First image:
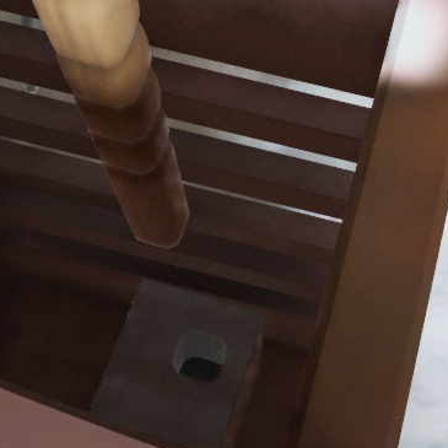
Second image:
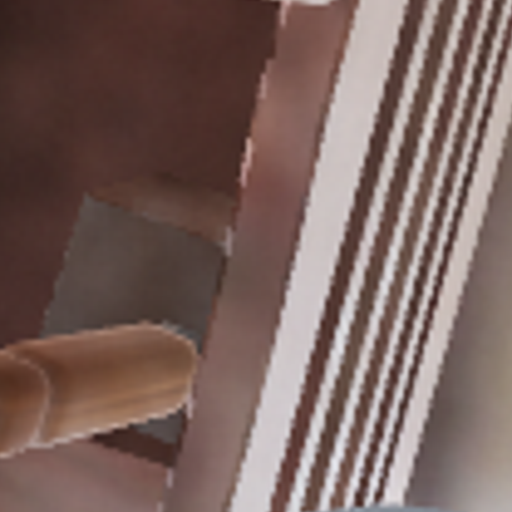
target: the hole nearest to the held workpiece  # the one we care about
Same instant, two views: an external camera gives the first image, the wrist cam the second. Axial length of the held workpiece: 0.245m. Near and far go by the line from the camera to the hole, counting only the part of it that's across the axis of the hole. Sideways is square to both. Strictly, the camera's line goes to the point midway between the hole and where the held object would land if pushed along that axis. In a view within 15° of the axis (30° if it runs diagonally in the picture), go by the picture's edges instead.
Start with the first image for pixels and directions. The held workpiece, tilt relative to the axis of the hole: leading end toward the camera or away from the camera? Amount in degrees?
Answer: 8° away
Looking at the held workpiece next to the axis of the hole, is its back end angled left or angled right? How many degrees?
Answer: 4° left
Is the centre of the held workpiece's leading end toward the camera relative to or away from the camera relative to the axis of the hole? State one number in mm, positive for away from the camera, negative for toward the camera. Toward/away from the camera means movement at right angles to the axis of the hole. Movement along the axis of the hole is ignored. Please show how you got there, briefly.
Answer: The first image: leading end at (160, 222), hole at (199, 355)
The second image: leading end at (160, 367), hole at (177, 366)
Let g be the gap along the axis, d the offset away from the first image's camera, and s the offset to the right in the first image
s ≈ -4.2 mm
In the first image it looks 18.0 mm out along the axis: 0.33 g + 0.94 d + 0.03 s = 18.0
In the second image it looks 1.4 mm out along the axis: 0.29 g - 0.87 d + 0.4 s = 1.4
Solving: g = 33.3 mm, d = 7.6 mm
Answer: 7.6
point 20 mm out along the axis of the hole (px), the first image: (197, 308)
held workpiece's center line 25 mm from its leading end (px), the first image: (138, 155)
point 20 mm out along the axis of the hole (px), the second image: (121, 396)
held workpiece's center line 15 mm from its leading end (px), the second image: (86, 383)
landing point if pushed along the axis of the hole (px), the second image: (247, 320)
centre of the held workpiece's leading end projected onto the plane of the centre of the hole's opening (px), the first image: (169, 312)
